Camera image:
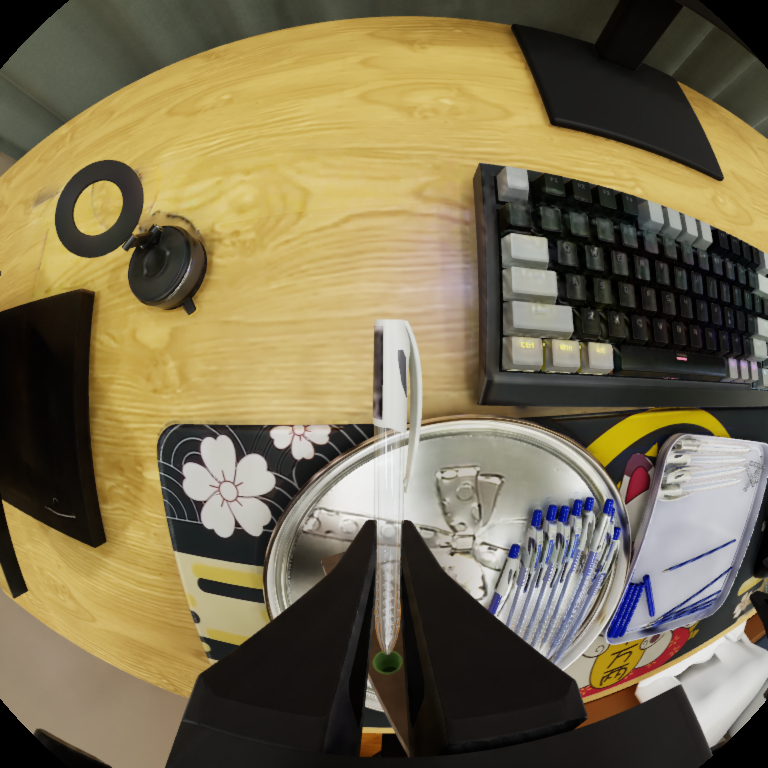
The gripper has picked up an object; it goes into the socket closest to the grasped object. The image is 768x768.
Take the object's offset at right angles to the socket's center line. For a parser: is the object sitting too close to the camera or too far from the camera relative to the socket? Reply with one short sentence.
It is too far from the camera.
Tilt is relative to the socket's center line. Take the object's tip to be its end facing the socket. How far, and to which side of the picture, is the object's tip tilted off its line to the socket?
6° to the left
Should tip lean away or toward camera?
away
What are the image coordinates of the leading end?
(387, 651)
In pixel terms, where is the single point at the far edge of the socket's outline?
(385, 651)
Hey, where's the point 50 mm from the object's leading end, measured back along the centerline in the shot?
(388, 568)
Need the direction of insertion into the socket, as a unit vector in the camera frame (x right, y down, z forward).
[0.09, 0.94, 0.33]
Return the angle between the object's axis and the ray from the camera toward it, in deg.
35 degrees
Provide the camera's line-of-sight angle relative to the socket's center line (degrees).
25 degrees
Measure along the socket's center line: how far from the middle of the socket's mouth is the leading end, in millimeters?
0.5 mm
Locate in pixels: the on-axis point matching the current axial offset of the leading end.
(387, 661)
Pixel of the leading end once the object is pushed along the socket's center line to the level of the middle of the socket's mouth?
(387, 652)
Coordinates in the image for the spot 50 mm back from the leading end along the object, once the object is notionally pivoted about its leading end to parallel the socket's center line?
(374, 584)
